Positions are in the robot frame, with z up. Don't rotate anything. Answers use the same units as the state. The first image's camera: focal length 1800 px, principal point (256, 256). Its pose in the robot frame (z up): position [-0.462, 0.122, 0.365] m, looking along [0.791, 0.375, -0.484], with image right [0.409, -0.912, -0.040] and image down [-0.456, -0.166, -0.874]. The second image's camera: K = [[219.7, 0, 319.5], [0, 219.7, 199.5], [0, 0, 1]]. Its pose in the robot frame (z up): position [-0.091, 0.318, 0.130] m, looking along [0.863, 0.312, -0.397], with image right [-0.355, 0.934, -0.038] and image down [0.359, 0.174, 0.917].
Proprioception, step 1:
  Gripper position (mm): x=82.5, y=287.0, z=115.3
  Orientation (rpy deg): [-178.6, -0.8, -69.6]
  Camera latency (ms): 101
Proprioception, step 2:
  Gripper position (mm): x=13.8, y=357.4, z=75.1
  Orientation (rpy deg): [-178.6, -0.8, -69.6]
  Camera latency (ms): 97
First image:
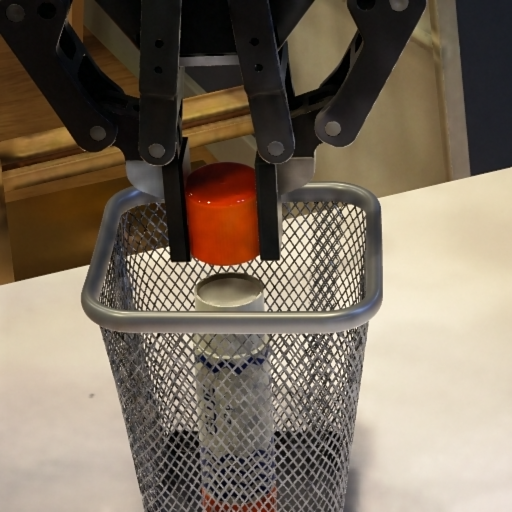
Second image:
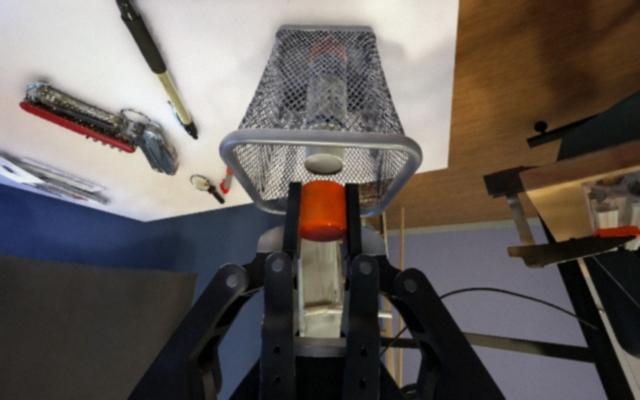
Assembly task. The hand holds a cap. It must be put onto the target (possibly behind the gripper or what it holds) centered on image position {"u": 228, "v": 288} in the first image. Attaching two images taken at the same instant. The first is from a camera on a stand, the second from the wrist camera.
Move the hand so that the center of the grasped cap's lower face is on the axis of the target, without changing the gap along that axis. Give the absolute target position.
x=9.9, y=356.0, z=75.1
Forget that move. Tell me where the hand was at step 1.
x=82.5, y=287.0, z=115.3
